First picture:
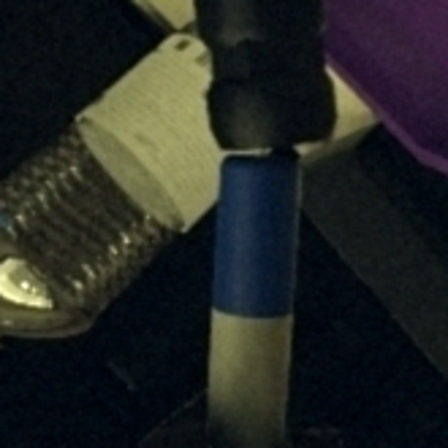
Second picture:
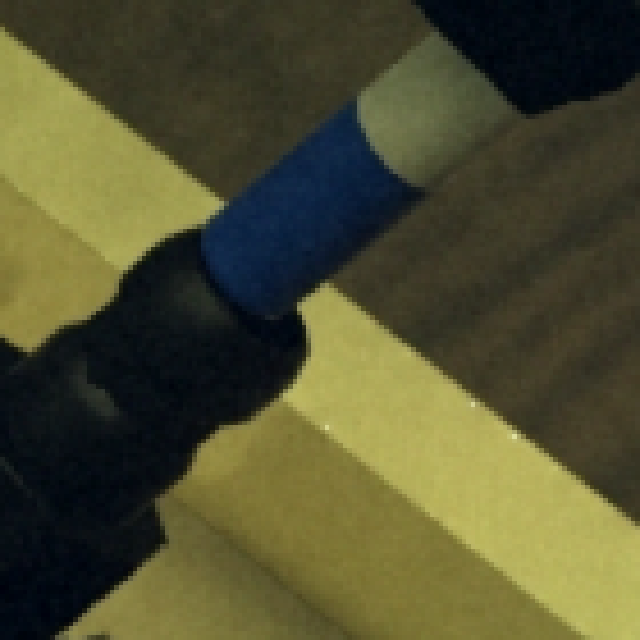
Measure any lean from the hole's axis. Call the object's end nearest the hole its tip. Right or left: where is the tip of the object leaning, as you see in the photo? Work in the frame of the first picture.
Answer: right

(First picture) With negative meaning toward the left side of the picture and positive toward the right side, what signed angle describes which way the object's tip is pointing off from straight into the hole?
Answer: +10°

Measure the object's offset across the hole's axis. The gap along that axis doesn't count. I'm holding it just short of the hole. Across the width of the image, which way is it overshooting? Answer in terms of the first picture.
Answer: To the left.

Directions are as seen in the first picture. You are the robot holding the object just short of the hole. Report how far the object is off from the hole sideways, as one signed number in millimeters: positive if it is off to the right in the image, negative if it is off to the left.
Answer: -2 mm

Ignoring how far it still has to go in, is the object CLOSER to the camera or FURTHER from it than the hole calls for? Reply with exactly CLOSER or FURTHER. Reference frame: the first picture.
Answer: CLOSER

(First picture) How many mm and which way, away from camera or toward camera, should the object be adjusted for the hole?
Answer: 2 mm away from the camera.
